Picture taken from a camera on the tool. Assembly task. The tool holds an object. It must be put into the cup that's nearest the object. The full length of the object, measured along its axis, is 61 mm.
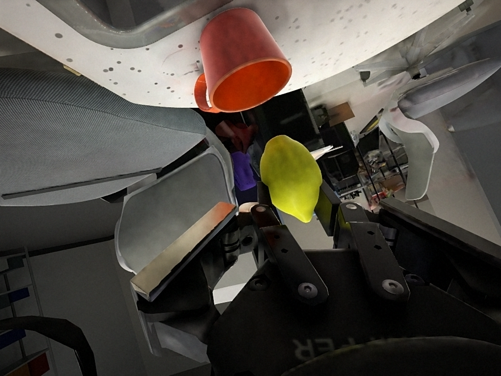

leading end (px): (275, 137)
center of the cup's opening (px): (251, 89)
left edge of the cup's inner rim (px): (215, 106)
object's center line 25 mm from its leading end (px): (288, 171)
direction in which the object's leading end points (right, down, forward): [-0.34, -0.94, 0.04]
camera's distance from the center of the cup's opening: 17.6 cm
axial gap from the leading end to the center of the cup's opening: 3.45 cm
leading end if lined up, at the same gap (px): (269, 136)
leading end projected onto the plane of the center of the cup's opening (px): (257, 91)
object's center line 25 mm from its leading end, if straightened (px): (288, 171)

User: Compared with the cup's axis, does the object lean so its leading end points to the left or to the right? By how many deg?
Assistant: right, 1°

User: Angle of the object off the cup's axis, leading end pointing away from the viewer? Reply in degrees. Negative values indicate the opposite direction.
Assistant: -4

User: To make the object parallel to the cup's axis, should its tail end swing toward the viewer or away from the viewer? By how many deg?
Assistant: toward, 4°

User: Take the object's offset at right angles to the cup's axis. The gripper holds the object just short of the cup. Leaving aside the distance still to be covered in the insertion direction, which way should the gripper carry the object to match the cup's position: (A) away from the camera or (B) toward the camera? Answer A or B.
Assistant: B

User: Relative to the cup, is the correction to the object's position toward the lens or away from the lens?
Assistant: Toward the lens
